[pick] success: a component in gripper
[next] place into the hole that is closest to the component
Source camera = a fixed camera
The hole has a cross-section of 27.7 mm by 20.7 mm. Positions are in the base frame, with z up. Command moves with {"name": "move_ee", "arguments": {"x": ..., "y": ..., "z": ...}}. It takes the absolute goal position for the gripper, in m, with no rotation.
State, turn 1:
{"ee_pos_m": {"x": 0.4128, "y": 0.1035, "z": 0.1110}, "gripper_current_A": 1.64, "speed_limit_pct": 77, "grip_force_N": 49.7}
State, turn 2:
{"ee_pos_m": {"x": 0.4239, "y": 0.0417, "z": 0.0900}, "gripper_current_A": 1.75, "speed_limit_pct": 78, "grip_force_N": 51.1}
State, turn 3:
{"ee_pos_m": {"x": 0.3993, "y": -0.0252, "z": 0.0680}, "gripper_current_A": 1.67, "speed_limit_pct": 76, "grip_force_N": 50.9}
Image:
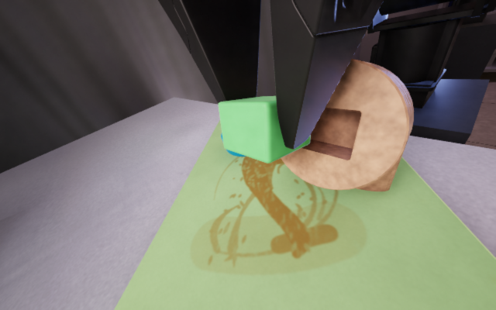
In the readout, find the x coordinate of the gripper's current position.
0.3993
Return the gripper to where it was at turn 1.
{"name": "move_ee", "arguments": {"x": 0.4128, "y": 0.1035, "z": 0.1110}}
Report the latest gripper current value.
1.67 A
